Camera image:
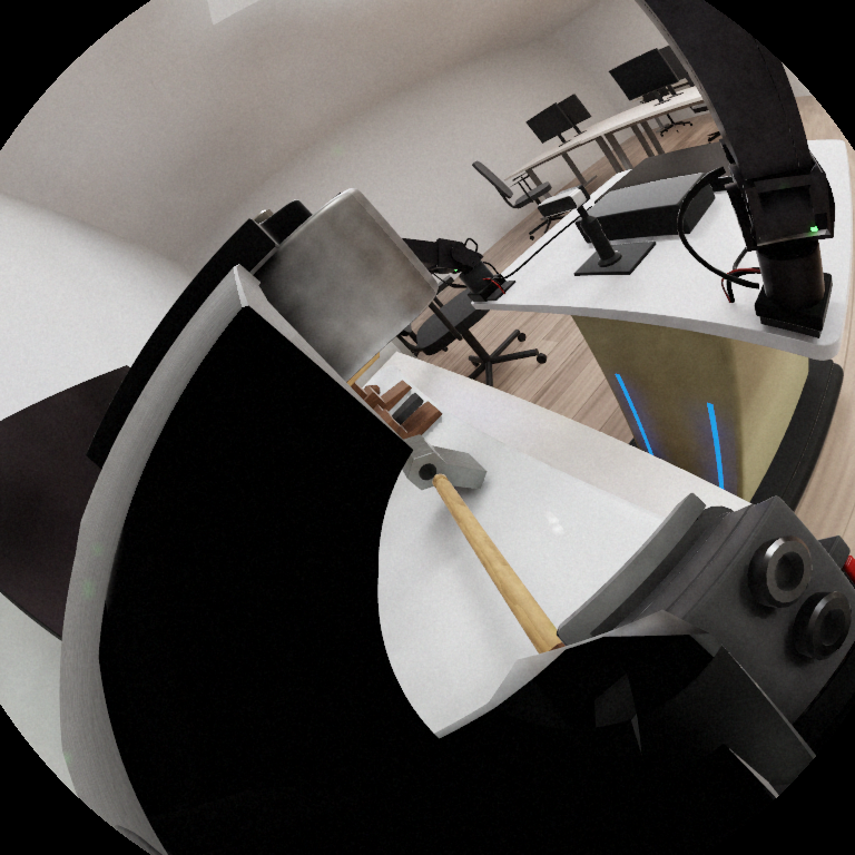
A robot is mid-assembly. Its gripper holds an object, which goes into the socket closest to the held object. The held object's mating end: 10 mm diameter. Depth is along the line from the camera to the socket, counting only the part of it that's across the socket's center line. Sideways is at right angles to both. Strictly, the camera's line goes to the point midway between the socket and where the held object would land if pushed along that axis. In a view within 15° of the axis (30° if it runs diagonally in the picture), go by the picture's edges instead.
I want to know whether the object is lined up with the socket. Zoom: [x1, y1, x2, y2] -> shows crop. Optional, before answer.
[360, 430, 480, 550]
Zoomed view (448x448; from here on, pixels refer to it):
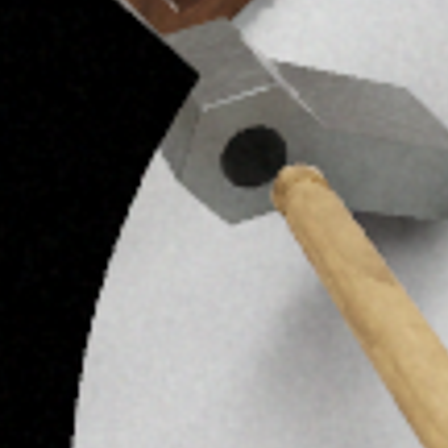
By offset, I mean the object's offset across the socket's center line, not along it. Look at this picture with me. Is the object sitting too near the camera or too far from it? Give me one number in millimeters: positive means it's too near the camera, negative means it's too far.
-5.0 mm
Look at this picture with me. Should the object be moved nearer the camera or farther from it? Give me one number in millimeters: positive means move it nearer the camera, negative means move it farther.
+5.0 mm
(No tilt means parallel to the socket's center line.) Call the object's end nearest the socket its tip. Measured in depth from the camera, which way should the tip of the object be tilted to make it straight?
Toward the camera
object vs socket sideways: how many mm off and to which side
3.2 mm, right
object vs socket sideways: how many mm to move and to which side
3.2 mm, left
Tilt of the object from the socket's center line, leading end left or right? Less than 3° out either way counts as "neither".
neither
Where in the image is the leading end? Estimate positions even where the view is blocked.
[291, 179]
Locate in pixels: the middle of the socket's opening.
[254, 157]
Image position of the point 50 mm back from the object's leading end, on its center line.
[382, 317]
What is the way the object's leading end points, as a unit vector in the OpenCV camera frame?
[-0.24, -0.28, 0.93]
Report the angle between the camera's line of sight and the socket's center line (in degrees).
32.0°
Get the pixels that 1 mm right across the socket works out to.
5.5
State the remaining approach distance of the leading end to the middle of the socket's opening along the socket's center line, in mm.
5.2 mm
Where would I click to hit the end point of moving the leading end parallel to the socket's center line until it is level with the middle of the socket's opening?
[282, 166]
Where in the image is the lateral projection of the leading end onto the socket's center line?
[263, 170]
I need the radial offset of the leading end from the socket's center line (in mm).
6.0 mm
